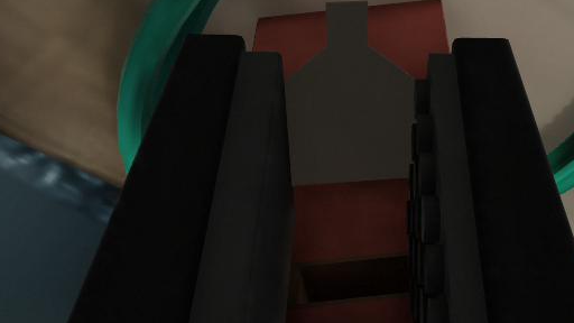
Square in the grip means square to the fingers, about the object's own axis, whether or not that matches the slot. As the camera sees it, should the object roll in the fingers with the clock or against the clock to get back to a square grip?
with the clock
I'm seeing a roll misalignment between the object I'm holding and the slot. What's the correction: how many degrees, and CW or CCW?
5° CW
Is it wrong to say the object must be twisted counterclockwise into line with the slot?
Yes
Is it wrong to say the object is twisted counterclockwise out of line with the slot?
No
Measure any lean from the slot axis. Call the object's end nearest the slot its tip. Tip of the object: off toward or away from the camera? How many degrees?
Away, 2°
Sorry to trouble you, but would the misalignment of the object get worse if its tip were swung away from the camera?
Yes
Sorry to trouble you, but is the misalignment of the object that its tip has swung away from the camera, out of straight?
Yes
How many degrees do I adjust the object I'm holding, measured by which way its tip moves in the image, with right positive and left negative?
8°
